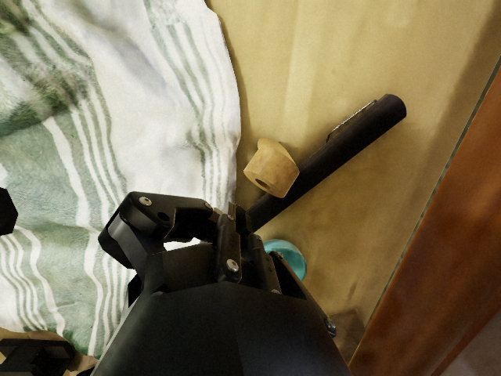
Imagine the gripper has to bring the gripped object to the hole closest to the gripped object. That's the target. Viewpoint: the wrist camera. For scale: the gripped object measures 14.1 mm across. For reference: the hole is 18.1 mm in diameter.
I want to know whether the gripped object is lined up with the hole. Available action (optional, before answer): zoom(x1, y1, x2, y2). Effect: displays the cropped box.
zoom(190, 140, 290, 240)
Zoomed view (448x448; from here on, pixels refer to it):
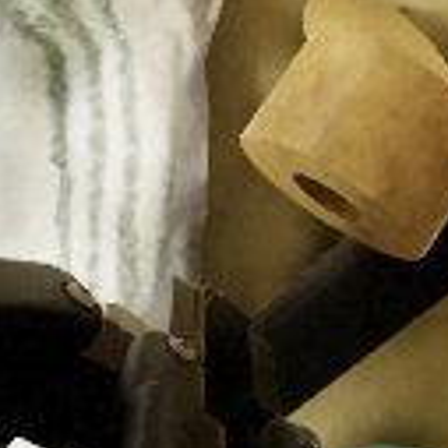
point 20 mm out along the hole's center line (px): (274, 281)
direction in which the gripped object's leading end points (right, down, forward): [0.54, -0.80, 0.27]
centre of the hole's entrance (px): (329, 199)
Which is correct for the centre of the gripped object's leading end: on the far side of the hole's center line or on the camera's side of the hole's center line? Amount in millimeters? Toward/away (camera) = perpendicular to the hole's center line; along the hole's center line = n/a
Unclear from this view: somewhere between 5.0 mm to the camera's side and 9.0 mm to the far side. I'd look again from closer, or from another side.
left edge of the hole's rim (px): (292, 174)
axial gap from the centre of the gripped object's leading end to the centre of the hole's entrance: 28.3 mm
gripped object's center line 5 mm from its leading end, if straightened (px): (211, 321)
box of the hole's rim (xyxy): [292, 173, 367, 225]
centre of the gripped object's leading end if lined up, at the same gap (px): (251, 316)
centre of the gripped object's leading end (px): (225, 300)
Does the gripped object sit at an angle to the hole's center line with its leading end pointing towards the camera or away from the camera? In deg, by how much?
away, 6°
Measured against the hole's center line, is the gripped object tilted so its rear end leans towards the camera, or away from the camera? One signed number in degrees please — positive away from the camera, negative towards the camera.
-6
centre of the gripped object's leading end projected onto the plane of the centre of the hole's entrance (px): (303, 186)
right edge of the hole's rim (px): (367, 224)
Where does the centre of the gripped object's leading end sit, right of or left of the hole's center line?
left
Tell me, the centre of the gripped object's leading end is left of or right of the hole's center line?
left
